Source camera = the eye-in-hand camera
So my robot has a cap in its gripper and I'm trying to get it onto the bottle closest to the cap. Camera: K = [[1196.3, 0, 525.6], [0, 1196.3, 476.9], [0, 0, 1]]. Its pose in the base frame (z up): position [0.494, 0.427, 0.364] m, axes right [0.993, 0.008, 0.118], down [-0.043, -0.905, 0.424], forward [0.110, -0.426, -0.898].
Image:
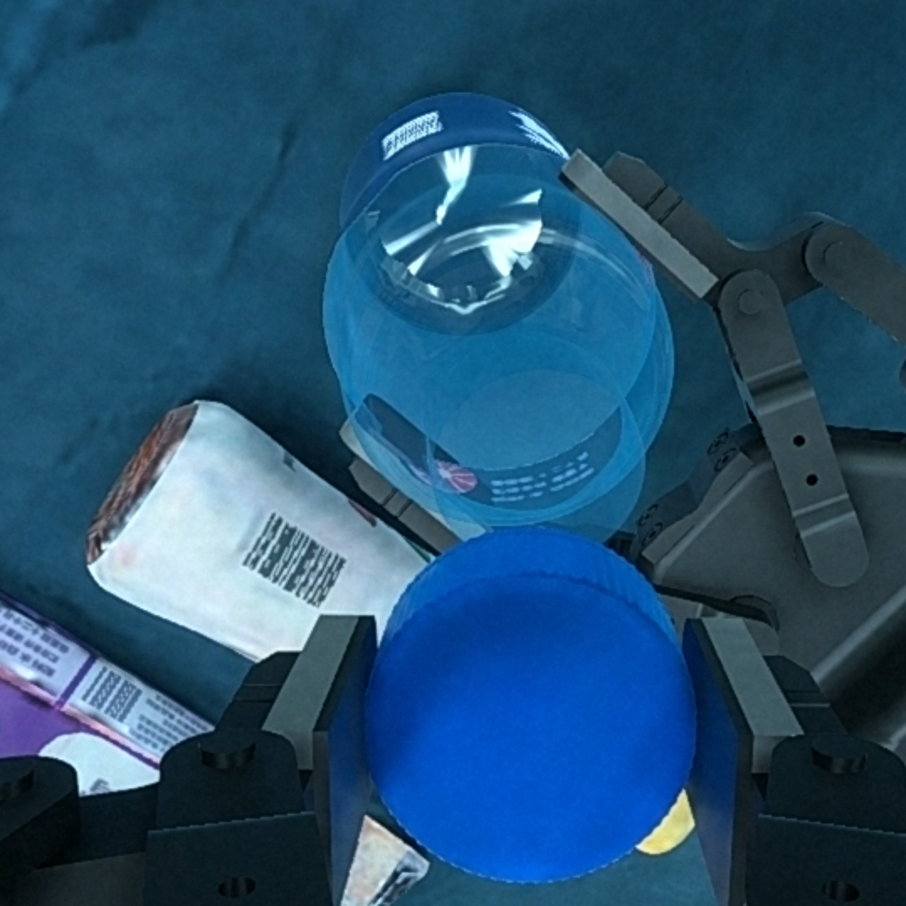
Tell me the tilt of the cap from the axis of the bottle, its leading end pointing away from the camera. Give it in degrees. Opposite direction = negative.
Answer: +13.6

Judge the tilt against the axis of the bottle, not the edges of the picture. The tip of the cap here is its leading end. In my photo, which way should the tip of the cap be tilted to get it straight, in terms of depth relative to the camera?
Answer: Toward the camera

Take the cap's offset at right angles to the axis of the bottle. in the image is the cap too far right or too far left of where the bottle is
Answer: too far left

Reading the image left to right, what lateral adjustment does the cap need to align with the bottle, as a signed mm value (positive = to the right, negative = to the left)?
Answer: +8.4 mm

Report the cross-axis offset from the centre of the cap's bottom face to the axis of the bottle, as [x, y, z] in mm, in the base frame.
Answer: [5.5, 13.7, 0.0]

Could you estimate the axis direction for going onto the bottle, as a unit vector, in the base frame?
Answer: [0.00, 0.00, -1.00]

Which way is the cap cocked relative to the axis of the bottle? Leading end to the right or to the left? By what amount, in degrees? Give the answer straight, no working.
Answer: 3.7° right

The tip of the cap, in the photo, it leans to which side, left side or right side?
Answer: right

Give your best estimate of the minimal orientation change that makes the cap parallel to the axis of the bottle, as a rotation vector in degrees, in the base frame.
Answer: [12, 7, 0]

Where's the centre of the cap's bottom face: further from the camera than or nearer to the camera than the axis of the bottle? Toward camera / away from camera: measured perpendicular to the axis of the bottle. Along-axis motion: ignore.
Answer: further

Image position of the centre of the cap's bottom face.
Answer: [529, 671]

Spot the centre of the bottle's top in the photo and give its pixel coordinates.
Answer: [539, 472]

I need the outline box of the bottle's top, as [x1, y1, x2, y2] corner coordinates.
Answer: [431, 371, 645, 566]

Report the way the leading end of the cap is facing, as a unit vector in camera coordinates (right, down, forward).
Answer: [0.00, -0.22, 0.98]

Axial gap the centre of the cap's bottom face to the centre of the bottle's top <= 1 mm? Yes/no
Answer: no

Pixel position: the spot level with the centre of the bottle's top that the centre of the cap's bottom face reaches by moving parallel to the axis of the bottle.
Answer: [504, 551]

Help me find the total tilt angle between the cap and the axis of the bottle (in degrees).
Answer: 14.1
